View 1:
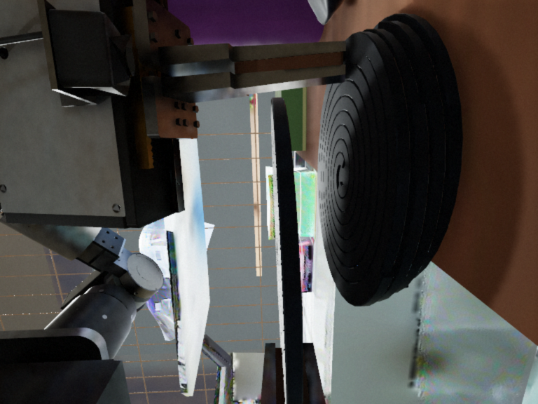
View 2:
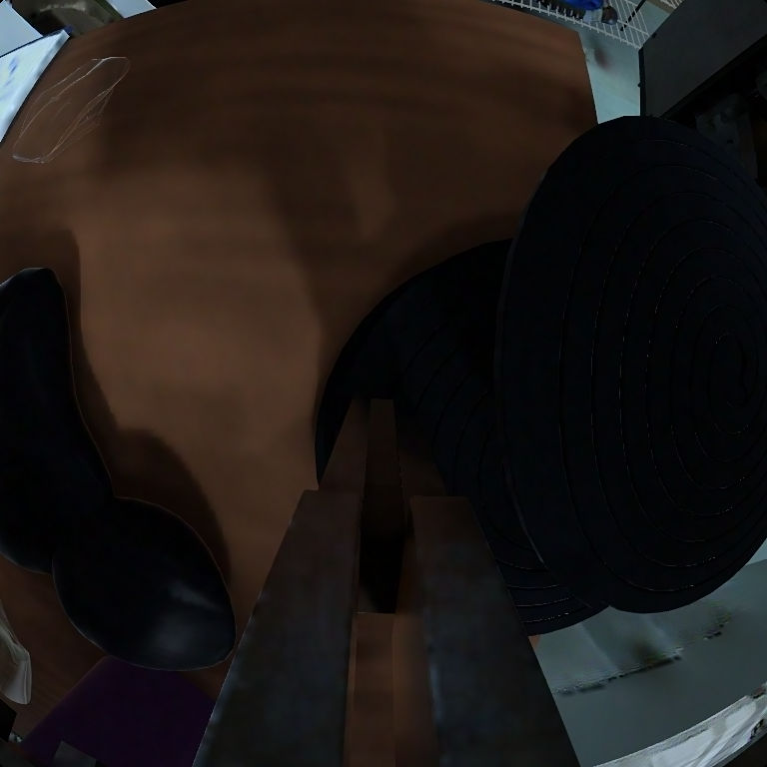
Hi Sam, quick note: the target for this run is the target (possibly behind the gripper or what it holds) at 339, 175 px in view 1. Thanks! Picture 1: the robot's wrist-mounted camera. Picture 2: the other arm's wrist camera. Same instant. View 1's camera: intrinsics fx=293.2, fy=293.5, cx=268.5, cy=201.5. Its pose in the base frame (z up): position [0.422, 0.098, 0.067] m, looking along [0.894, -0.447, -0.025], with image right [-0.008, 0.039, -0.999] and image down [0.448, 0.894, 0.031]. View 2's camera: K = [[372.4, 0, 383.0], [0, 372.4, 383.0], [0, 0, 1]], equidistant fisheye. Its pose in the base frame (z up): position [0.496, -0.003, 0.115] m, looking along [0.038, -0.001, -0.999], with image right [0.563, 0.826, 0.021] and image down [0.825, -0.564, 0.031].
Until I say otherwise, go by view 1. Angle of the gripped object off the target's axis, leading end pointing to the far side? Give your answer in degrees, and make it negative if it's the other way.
-2

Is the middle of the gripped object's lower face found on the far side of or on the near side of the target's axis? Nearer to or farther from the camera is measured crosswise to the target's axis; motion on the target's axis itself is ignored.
near side

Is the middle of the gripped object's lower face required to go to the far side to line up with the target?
yes

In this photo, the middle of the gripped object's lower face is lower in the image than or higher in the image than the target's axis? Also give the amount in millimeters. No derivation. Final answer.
lower, 32.6 mm

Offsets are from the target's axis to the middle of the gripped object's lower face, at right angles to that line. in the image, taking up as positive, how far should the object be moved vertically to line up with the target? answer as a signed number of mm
+32.6 mm

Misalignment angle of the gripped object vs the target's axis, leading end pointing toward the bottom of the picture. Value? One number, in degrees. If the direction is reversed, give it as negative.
-1
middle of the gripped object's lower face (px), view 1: [286, 250]
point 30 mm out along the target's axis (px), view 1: [277, 177]
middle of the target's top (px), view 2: [564, 459]
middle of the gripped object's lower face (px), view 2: [722, 370]
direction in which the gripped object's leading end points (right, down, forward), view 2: [-0.04, -0.06, 1.00]
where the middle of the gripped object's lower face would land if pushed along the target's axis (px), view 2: [649, 370]
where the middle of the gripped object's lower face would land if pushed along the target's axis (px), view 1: [354, 248]

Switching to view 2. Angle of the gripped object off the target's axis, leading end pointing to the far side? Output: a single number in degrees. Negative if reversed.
-1

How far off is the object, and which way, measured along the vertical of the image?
28.2 mm toward the top

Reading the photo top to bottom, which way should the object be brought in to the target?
Toward the bottom
